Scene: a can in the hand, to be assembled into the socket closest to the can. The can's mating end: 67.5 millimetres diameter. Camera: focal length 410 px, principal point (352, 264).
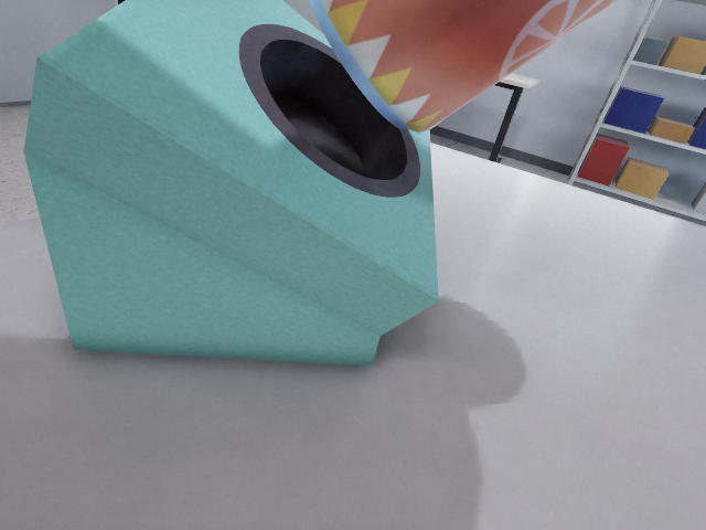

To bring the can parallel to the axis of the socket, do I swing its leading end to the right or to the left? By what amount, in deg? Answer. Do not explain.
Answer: Right, 13 deg
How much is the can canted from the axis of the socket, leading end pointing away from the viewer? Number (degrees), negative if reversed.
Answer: -10
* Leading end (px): (359, 61)
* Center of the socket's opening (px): (341, 108)
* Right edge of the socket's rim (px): (406, 166)
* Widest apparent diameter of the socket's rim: 186 px
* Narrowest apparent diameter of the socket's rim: 80 px
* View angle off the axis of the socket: 65 deg
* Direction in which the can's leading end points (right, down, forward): [-0.78, 0.45, 0.43]
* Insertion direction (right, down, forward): [-0.60, 0.49, 0.63]
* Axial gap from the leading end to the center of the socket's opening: 17.9 mm
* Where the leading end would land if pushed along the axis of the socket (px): (330, 99)
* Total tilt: 16 deg
